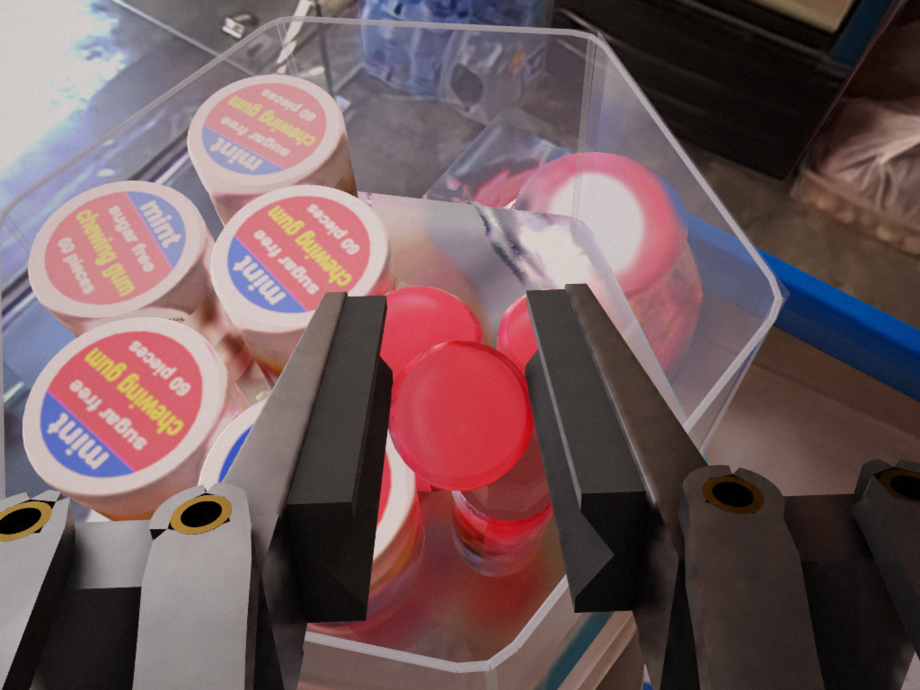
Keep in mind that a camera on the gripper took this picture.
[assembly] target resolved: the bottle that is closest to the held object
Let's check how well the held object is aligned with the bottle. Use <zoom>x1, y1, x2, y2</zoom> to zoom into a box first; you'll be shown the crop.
<zoom>330, 280, 680, 630</zoom>
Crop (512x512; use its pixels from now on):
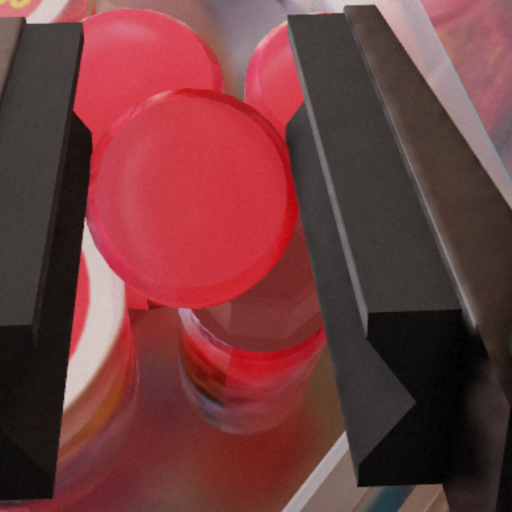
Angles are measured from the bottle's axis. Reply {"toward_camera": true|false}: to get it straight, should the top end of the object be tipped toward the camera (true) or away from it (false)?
{"toward_camera": false}
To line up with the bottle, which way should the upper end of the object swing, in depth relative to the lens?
Away from the lens
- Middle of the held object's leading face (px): x=190, y=209
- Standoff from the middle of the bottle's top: 7.3 mm
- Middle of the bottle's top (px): x=267, y=237
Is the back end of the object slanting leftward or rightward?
It slants rightward.
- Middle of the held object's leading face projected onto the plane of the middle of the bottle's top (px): x=190, y=227
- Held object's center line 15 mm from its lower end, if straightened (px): x=190, y=168
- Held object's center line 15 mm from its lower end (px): x=191, y=195
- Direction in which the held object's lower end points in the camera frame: [0.00, 0.24, 0.97]
